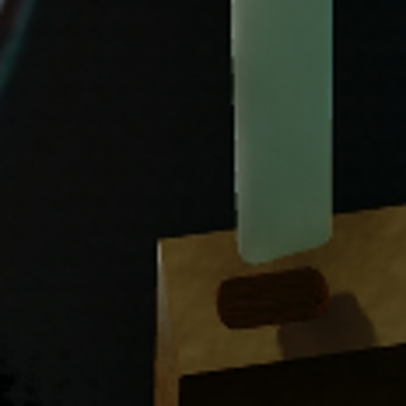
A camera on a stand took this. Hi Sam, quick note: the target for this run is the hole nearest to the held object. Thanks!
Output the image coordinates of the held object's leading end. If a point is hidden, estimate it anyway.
[284, 239]
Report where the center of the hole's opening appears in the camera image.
[272, 298]
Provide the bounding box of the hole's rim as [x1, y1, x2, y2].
[215, 267, 329, 329]
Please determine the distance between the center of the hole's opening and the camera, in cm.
49.5 cm
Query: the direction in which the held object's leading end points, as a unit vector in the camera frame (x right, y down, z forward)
[0.03, 0.51, 0.86]
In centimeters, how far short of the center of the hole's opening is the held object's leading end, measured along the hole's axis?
Can't tell exactly from nearly end-on: probably 0.00 to 1.80 cm. A look from the side would settle it.
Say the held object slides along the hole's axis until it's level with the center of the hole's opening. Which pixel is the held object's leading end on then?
[283, 250]
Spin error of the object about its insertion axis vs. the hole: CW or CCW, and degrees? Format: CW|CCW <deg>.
CCW 9
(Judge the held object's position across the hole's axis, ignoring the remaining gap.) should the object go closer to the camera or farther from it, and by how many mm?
closer to the camera, 4.3 mm
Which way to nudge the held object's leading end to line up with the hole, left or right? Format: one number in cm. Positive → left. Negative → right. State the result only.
+0.05
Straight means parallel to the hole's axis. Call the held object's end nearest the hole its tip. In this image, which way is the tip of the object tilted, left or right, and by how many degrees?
Right, 3 degrees
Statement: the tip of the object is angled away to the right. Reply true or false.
true
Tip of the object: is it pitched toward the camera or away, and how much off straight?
Toward, 15°
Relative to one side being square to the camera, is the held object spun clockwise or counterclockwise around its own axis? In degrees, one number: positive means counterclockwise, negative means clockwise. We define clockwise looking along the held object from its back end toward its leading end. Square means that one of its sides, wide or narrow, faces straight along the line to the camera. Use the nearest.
+18
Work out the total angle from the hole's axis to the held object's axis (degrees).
15°
